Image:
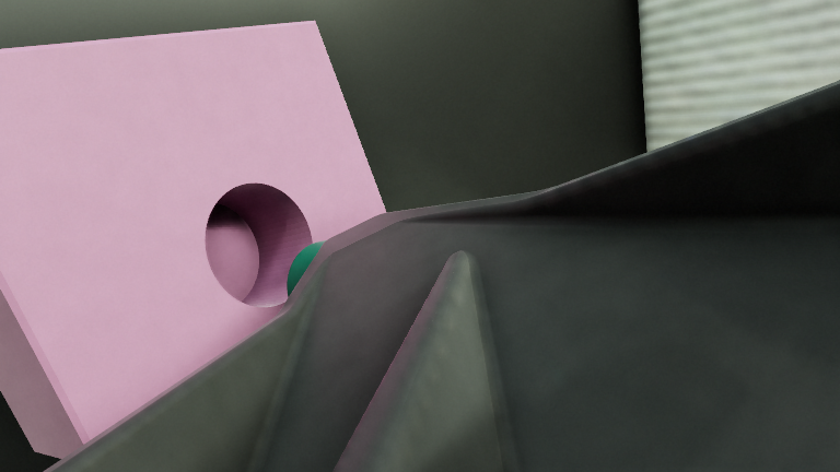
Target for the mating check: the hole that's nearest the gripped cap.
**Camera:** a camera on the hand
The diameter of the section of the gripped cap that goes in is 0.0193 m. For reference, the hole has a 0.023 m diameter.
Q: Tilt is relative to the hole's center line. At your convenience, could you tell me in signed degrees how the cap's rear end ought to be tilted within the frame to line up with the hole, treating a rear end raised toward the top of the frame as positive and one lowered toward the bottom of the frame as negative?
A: +4°
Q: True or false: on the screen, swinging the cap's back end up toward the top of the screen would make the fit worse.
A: False
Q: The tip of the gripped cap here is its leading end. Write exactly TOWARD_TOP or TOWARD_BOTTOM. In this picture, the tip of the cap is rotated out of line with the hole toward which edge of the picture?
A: TOWARD_TOP
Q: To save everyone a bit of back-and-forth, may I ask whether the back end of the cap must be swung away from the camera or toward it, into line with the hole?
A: Away
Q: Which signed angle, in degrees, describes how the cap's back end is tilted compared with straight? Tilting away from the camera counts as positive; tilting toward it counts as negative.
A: -6°
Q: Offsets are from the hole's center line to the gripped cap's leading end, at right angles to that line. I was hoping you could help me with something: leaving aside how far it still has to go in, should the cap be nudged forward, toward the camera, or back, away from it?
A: forward
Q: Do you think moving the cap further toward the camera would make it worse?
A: No
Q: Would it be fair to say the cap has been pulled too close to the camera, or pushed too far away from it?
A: pushed
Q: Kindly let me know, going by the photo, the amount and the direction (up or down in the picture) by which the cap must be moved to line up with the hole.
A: Up, 10 mm
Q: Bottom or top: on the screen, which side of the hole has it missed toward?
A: bottom
